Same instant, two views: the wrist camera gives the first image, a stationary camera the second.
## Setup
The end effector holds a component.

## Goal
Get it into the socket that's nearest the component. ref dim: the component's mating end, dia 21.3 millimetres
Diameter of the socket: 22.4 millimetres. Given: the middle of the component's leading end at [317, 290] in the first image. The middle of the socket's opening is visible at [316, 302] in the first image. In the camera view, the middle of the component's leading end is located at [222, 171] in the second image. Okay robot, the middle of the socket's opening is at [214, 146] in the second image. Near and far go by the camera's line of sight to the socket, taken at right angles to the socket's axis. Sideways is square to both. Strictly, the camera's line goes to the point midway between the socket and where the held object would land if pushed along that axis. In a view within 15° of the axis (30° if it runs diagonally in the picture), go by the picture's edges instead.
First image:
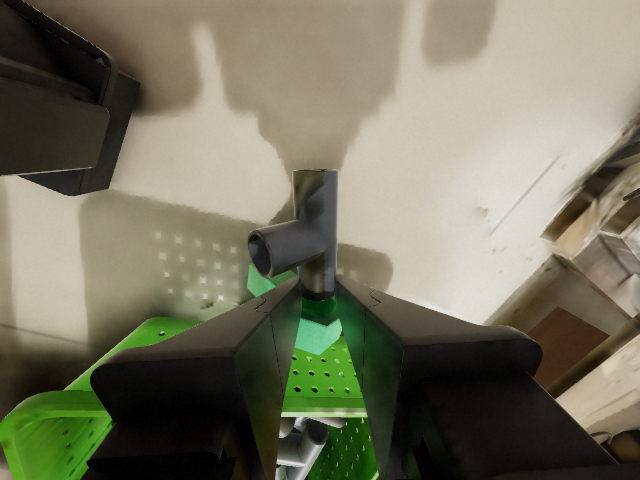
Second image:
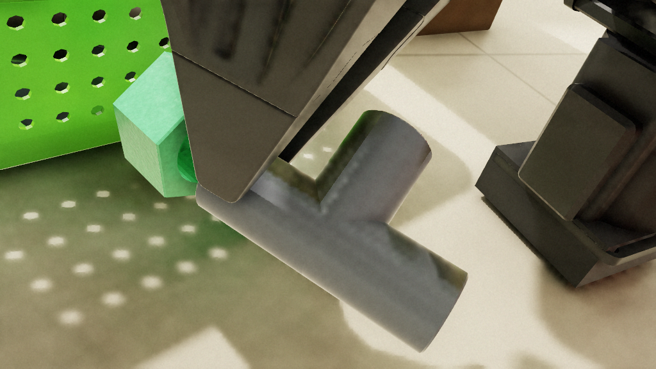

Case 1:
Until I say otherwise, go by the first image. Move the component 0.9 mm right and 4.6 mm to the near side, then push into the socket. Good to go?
No. Tilt the component's rear end 14° right, pivoting on its leading end. Then make that move, and push it straight in.
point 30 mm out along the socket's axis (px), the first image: [328, 254]
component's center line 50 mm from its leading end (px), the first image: [315, 202]
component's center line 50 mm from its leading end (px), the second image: [388, 277]
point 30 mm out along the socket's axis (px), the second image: [294, 214]
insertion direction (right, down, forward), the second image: [-0.71, -0.56, 0.43]
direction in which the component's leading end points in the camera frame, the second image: [-0.83, -0.51, 0.23]
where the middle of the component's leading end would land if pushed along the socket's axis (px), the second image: [211, 161]
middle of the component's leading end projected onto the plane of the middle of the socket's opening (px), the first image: [315, 297]
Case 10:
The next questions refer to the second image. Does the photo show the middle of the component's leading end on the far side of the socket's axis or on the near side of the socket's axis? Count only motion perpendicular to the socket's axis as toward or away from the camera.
far side
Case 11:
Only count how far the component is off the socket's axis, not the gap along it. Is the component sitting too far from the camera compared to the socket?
Yes
